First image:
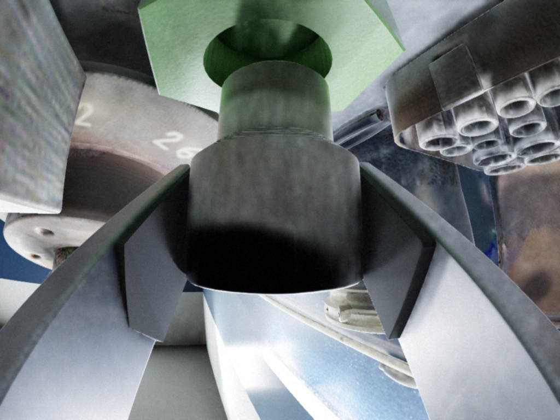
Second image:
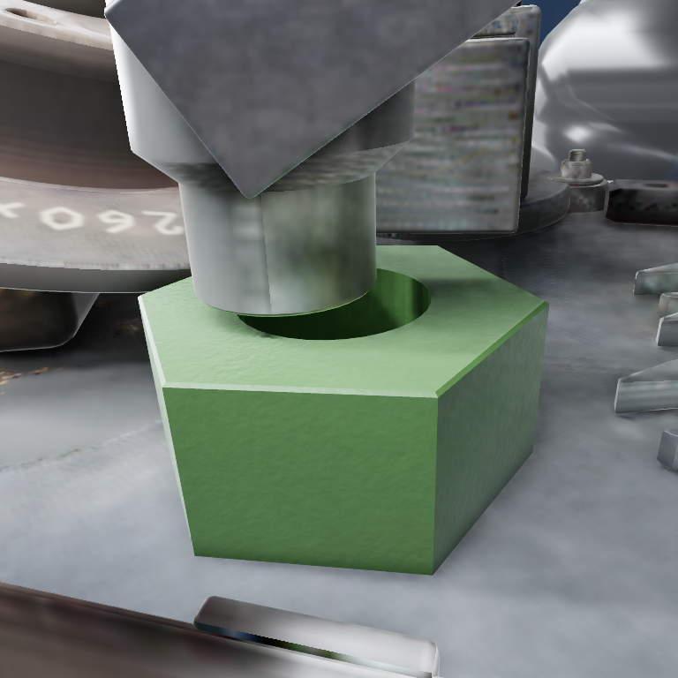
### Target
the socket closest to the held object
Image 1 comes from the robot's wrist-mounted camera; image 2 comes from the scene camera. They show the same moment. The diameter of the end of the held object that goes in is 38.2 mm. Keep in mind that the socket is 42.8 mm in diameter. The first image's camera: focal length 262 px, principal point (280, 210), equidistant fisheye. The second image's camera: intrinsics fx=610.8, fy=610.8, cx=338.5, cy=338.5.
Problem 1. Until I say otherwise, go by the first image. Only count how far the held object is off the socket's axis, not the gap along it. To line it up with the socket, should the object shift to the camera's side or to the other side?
the camera's side

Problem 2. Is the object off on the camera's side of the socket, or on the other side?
the other side
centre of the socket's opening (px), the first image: (267, 65)
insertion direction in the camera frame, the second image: [0.04, 0.90, 0.43]
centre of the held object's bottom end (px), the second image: (286, 284)

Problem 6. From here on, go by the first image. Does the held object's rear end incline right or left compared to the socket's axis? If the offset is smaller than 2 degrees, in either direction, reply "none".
none

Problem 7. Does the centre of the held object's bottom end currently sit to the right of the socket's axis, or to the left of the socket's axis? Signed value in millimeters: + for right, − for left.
+2.5

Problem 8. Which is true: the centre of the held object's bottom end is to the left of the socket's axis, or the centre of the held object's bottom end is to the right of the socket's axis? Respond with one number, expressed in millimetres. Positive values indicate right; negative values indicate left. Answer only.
+2.5
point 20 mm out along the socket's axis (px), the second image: (328, 207)
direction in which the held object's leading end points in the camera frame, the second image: [0.04, 0.91, 0.41]
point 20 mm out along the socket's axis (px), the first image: (267, 116)
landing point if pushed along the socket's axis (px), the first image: (275, 81)
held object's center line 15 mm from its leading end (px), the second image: (280, 213)
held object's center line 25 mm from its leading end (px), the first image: (274, 157)
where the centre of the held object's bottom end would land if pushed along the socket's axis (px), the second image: (288, 305)
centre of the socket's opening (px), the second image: (332, 297)
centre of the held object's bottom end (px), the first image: (275, 92)
